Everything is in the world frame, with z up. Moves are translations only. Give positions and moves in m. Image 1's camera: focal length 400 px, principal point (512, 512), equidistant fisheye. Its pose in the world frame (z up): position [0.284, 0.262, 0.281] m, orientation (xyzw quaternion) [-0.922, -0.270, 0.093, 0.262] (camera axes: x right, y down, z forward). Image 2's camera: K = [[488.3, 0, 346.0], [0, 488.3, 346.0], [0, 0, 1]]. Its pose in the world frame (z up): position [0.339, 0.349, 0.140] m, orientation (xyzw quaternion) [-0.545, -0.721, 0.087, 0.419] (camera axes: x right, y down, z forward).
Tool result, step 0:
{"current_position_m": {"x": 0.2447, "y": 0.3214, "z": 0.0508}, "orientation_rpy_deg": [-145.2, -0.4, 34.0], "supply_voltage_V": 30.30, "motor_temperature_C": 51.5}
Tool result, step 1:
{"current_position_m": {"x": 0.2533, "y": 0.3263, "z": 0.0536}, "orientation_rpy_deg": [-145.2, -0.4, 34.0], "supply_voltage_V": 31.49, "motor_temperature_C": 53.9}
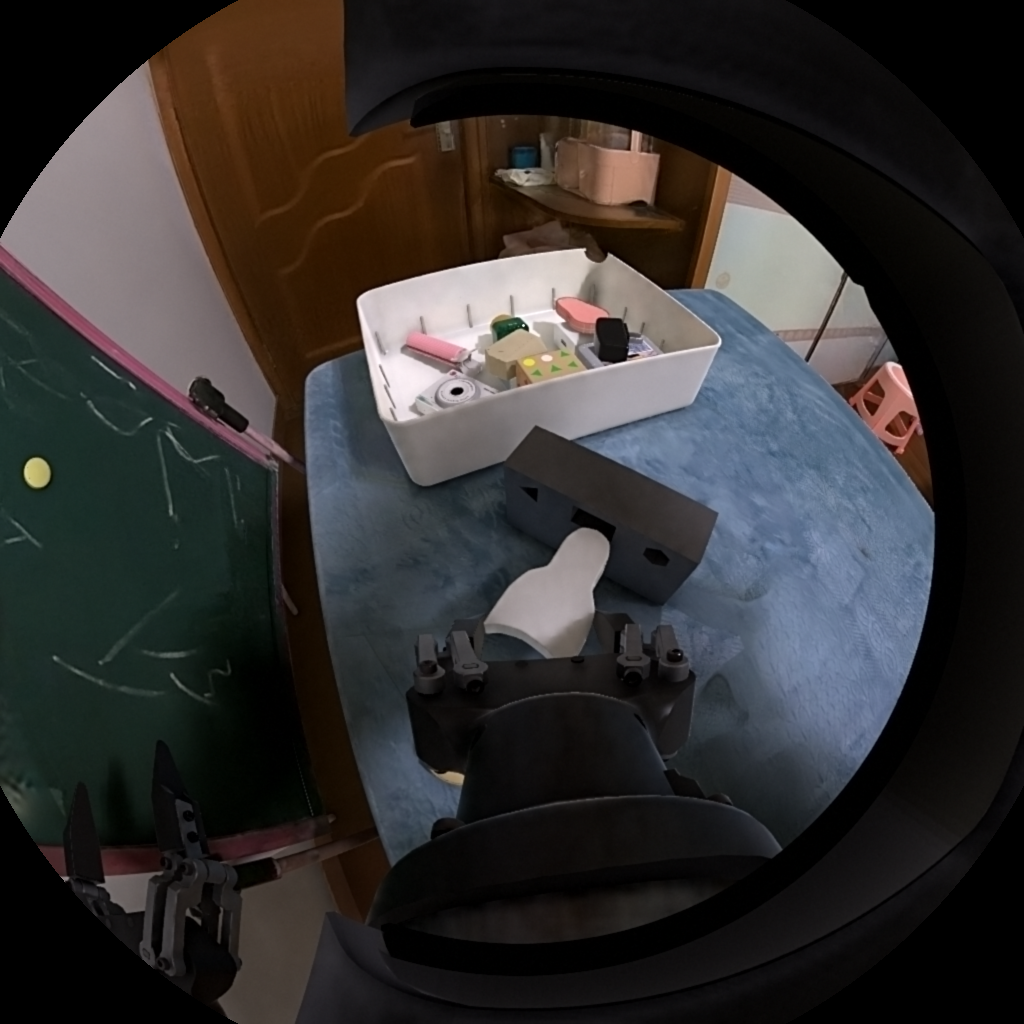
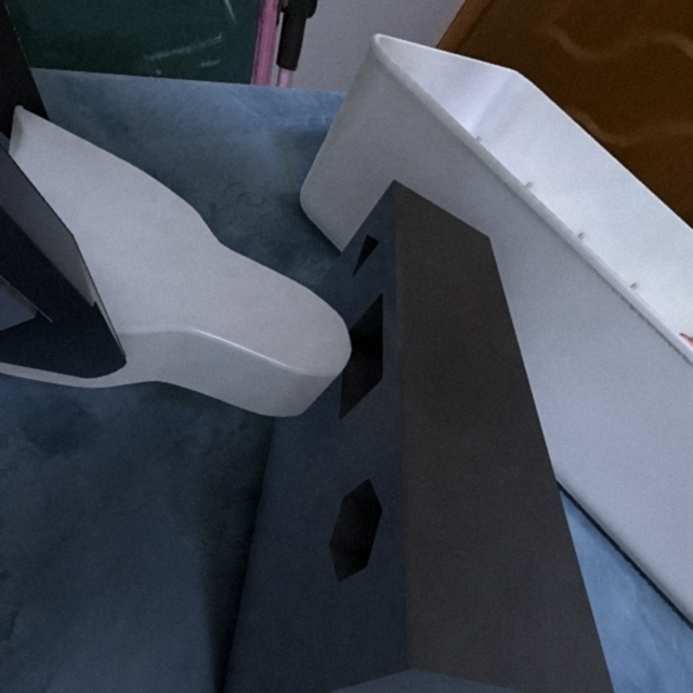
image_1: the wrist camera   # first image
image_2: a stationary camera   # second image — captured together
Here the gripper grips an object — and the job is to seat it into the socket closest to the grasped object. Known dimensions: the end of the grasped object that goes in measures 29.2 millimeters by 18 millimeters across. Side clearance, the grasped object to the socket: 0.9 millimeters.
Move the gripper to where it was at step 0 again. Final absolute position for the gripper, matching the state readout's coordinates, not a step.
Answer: {"x": 0.2447, "y": 0.3214, "z": 0.0508}
